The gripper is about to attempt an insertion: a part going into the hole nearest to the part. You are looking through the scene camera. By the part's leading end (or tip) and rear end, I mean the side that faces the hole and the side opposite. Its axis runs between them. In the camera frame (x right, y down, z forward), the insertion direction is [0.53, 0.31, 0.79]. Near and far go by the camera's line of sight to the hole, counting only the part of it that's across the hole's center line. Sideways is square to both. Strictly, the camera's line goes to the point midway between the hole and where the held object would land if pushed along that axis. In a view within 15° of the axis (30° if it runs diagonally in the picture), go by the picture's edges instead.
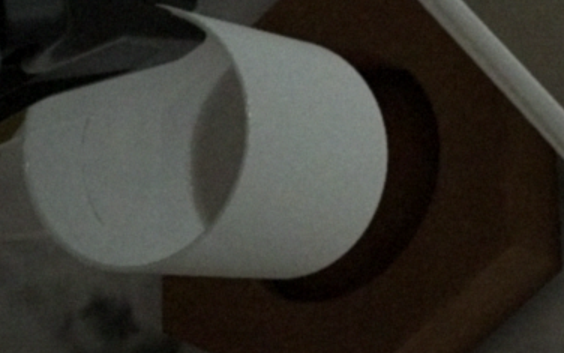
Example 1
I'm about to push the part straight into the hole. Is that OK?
Not yet. Swing the part's rear end 10.8° toward the top of the picture and 8.2° away from the viewer, pivoting on its leading end. Then slide it straight in.
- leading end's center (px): [289, 159]
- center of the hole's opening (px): [326, 174]
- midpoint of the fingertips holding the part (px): [189, 21]
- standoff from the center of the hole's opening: 11.5 mm
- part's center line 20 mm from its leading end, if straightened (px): [225, 126]
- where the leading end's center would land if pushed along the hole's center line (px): [324, 178]
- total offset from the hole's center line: 0.9 mm
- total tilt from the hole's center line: 13.5°
